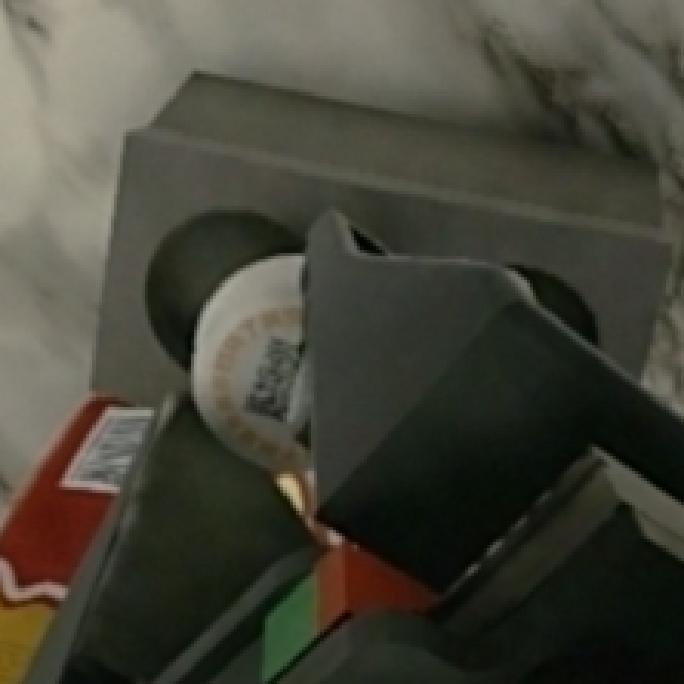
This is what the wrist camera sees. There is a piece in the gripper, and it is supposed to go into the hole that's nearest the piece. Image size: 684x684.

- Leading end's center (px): (299, 351)
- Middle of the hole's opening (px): (233, 301)
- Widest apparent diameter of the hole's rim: 190 px
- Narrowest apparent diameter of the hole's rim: 174 px
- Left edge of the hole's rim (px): (144, 295)
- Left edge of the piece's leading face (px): (197, 351)
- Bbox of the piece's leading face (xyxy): [197, 254, 401, 440]
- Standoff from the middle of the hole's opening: 14 mm
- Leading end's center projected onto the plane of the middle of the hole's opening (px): (315, 325)
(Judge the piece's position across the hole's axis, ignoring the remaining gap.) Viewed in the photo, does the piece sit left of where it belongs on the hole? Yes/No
No
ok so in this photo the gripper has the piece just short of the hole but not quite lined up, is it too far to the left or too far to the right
too far to the right
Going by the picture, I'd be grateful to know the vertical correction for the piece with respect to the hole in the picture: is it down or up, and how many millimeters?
Up, 3 mm
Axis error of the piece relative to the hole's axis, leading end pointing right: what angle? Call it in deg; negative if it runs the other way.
-9.7
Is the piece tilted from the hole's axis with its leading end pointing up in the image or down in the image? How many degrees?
Up, 5.3 degrees
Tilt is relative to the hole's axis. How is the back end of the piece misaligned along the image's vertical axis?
Tilted down
